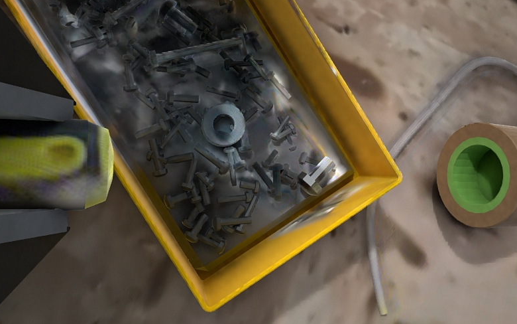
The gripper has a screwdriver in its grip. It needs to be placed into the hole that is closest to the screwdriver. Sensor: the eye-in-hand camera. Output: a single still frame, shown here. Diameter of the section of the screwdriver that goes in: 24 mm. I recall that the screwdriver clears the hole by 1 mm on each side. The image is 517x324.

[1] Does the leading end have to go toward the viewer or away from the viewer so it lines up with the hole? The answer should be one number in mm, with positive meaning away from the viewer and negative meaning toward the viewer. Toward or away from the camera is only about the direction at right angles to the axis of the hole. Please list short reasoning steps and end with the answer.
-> Leading end at (112, 165), hole at (476, 174)
Gap along the axis ≈ 156.1 mm
Pushed straight in, it lands at (470, 175)
Its miss has a component of 6.4 px away from the viewer
Scale that way ≈ 1.93 px/mm
Offset = 6.4 / 1.93 = 3.3 mm
=> -3.3

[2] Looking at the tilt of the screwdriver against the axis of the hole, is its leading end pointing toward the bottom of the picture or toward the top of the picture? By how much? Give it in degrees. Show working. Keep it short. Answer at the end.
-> Leading end at (112, 165)
20 mm back along its center line: (30, 164)
If it were straight, that would be at (32, 162)
The difference has a component of 1.6 px toward the bottom of the picture
At about 4.0 px/mm, that's 1.6 / 4.0 = 0.4 mm
Its rear end leans asin(0.4 / 20) = 1° that way, so its leading end points toward the top of the picture
=> up, 1 deg

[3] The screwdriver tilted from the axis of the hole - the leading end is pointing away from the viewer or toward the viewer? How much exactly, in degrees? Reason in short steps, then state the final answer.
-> If it were straight, the screwdriver would be seen about 70° from end-on
It's seen about 87° from end-on
Its rear end leans 87 - 70 = 17° away from the viewer, so its leading end points toward the viewer
=> toward, 17 deg
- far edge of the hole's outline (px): (452, 174)
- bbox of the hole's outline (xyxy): [452, 144, 503, 205]
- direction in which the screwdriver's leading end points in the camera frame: [0.93, 0.04, 0.37]
